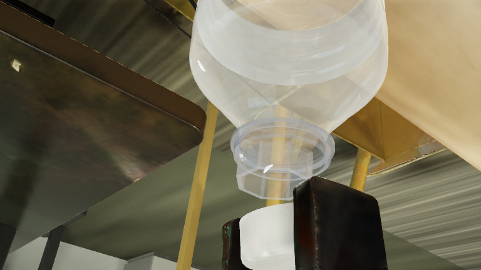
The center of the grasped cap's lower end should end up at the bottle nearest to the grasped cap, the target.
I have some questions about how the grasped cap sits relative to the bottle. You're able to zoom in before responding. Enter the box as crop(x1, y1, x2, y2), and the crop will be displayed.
crop(200, 60, 410, 270)
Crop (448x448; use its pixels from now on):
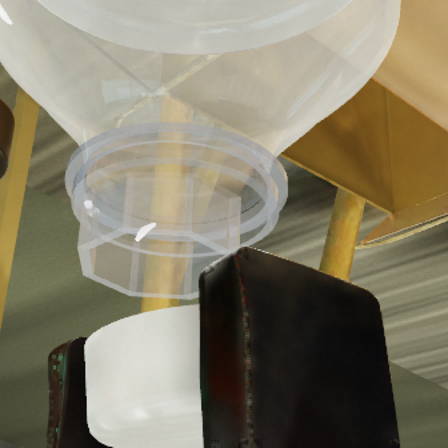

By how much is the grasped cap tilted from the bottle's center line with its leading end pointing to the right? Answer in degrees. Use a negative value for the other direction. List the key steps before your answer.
Leading end at [190, 339]
10 mm back along its center line: [200, 419]
If it were straight, that would be at [186, 417]
The difference has a component of 14.7 px to the right
At about 8.39 px/mm, that's 14.7 / 8.39 = 1.8 mm
Its back end leans asin(1.8 / 10) = 10° that way, so its leading end points to the left
Final answer: -10

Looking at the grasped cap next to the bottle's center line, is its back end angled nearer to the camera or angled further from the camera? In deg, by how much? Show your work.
Leading end at [190, 339]
10 mm back along its center line: [200, 419]
If it were straight, that would be at [186, 417]
The difference has a component of 1.9 px further from the camera
At about 2.52 px/mm, that's 1.9 / 2.52 = 0.8 mm
Its back end leans asin(0.8 / 10) = 5° that way, so its leading end points nearer to the camera
Final answer: 5 degrees further

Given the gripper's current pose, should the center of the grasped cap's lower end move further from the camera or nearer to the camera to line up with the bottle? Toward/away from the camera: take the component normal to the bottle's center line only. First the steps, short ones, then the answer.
Leading end at [190, 339], bottle at [159, 266]
Gap along the axis ≈ 8.9 mm
Pushed straight on, it lands at [193, 274]
Its miss has a component of 5.4 px further from the camera
Scale that way ≈ 3.32 px/mm
Offset = 5.4 / 3.32 = 1.6 mm
Final answer: Nearer

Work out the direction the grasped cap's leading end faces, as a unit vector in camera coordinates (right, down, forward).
[-0.08, -0.88, 0.46]
